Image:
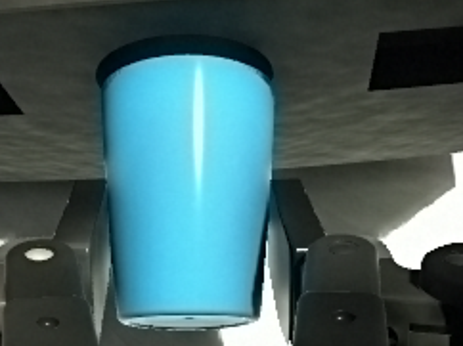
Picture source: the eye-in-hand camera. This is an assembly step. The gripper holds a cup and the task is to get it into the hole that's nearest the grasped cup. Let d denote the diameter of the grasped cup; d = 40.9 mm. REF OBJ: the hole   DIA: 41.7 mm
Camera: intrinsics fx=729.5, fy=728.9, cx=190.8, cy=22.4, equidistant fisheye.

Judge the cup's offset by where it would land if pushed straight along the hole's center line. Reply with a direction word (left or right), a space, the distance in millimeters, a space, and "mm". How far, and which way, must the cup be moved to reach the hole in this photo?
left 0.7 mm

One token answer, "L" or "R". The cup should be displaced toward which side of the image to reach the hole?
L

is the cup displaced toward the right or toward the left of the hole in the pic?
toward the right

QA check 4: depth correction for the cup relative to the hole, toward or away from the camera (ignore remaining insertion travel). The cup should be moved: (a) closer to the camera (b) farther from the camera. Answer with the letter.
a
